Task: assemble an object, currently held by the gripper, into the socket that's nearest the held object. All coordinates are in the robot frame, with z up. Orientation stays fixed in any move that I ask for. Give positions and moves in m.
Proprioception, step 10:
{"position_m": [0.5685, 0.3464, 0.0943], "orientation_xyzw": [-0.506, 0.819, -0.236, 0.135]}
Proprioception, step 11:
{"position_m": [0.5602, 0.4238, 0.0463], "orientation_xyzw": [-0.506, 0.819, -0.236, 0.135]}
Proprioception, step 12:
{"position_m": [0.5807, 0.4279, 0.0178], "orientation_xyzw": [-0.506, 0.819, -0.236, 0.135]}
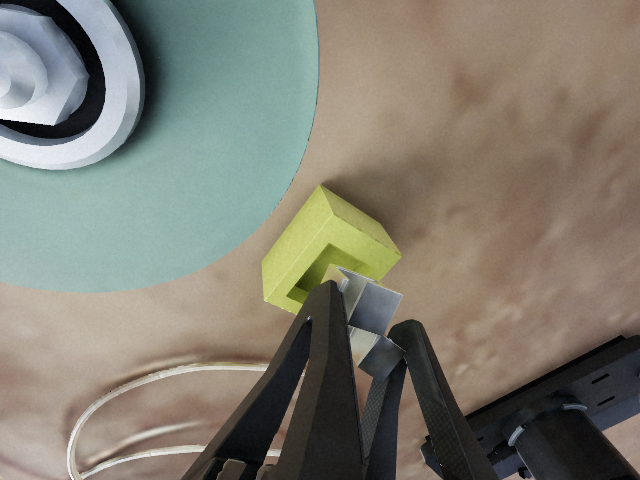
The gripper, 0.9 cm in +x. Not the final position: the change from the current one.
[0.0090, 0.0000, 0.0000]
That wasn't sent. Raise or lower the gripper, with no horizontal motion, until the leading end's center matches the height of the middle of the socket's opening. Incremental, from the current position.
[0.0000, 0.0000, -0.0165]
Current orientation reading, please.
[-0.506, 0.819, -0.236, 0.135]
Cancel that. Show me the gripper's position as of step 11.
[0.5602, 0.4238, 0.0463]
